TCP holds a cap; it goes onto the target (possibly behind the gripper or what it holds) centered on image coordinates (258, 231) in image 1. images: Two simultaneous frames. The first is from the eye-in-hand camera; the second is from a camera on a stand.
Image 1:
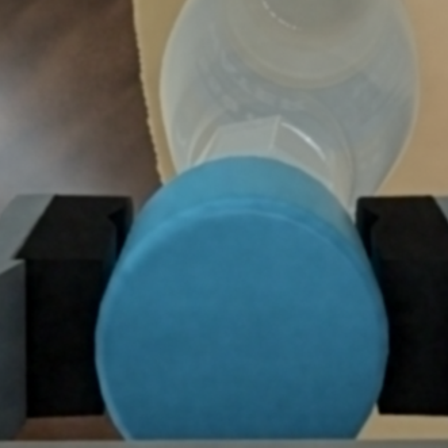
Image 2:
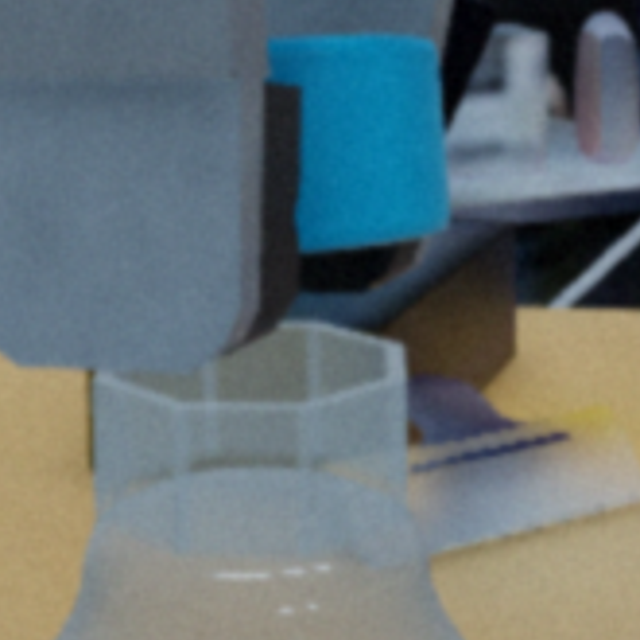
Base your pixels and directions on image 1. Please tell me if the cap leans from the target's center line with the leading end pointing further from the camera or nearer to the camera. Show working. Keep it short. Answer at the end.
If it were straight, the cap would be seen about 34° from end-on
It's seen about 28° from end-on
Its back end leans 34 - 28 = 6° nearer to the camera, so its leading end points further from the camera
Answer: Further

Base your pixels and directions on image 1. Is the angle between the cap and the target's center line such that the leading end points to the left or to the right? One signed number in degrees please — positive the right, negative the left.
-6
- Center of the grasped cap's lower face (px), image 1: (243, 274)
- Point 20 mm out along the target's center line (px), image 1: (237, 332)
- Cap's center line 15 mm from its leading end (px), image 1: (242, 351)
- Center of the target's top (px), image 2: (252, 361)
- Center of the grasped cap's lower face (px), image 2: (252, 246)
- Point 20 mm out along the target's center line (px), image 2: (248, 106)
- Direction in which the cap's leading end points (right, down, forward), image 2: [0.07, 1.00, -0.07]
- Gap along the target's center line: 9.3 mm
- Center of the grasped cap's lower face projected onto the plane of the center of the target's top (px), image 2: (253, 364)
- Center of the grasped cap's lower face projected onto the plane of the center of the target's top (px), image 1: (252, 233)
